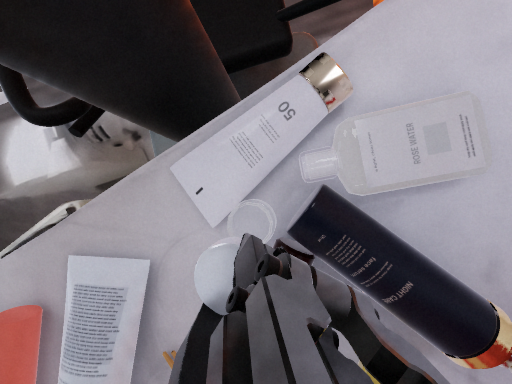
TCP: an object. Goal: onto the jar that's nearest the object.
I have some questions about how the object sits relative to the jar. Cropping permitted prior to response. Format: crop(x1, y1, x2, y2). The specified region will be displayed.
crop(150, 180, 300, 330)
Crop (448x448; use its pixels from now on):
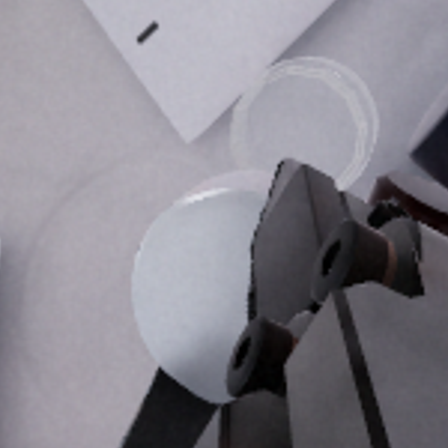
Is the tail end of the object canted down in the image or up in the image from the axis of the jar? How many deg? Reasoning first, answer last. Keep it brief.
Leading end at x=255, y=270
10 mm back along its center line: x=238, y=294
If it were straight, that would be at x=240, y=292
The difference has a component of 2.6 px down in the image
At about 6.23 px/mm, that's 2.6 / 6.23 = 0.4 mm
Its tail end leans asin(0.4 / 10) = 2° that way, so its leading end points up in the image
Answer: 2° down
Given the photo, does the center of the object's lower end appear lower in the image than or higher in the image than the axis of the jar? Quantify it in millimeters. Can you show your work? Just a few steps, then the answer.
Leading end at x=255, y=270, jar at x=295, y=136
Gap along the axis ≈ 36.5 mm
Pushed straight on, it lands at x=294, y=214
Its miss has a component of 78.2 px down in the image
Scale that way ≈ 4.35 px/mm
Offset = 78.2 / 4.35 = 18.0 mm
Answer: 18.0 mm lower
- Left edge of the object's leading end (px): x=159, y=263
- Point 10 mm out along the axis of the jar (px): x=287, y=143
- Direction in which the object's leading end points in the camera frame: [0.18, -0.04, 0.98]
